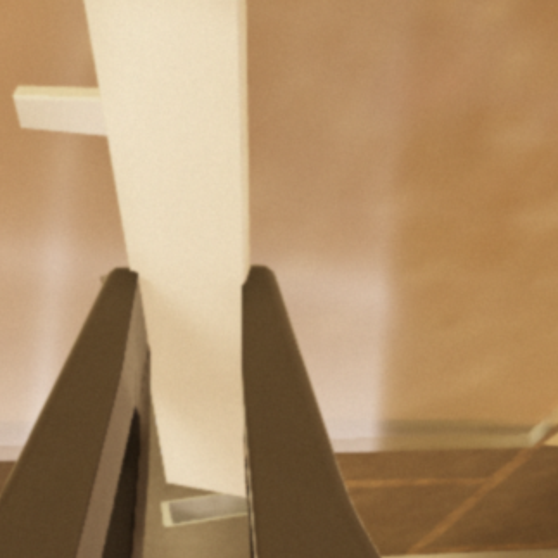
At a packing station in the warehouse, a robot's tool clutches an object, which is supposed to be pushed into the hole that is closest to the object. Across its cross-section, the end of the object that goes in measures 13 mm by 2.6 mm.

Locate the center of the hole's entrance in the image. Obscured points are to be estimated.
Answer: (214, 506)
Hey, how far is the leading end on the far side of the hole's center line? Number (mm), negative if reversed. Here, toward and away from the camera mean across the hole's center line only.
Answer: 3
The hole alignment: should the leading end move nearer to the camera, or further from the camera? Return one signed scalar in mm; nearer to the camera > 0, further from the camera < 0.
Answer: 3
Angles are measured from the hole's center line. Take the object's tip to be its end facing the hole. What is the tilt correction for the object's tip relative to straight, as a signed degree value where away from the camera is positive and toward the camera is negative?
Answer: +5°
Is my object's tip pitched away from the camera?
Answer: No.
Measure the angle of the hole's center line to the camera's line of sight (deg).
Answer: 21 degrees
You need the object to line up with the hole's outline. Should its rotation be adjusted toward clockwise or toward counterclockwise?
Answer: It should be adjusted toward counterclockwise.
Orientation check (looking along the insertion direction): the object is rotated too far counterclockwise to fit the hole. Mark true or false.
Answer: False
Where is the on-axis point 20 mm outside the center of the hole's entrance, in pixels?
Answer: (208, 451)
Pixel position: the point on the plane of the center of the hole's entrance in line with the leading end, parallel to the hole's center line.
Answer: (209, 489)
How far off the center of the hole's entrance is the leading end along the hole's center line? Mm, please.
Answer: 2 mm
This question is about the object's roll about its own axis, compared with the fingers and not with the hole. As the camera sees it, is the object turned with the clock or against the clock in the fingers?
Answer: with
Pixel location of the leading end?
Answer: (209, 483)
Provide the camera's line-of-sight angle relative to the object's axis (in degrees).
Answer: 27 degrees
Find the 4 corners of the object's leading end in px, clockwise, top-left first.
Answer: (170, 467), (252, 483), (249, 499), (165, 482)
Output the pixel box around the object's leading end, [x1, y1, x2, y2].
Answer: [165, 467, 252, 499]
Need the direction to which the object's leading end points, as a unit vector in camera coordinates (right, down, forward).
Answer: [0.08, 0.68, 0.73]
